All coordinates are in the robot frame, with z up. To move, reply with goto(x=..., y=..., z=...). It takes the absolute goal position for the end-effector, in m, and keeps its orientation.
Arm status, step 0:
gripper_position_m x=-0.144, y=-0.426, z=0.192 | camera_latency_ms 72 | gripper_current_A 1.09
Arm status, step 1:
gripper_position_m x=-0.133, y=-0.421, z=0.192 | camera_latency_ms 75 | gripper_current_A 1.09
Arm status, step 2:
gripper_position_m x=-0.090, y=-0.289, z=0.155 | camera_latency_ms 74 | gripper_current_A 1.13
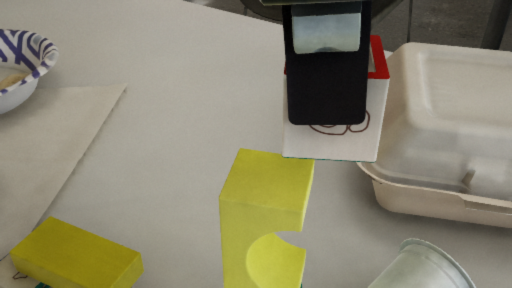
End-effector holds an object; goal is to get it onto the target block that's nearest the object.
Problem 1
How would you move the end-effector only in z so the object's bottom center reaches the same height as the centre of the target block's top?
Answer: goto(x=-0.090, y=-0.289, z=0.138)
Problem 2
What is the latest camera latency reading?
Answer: 74 ms
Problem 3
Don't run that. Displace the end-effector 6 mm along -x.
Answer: goto(x=-0.096, y=-0.289, z=0.155)
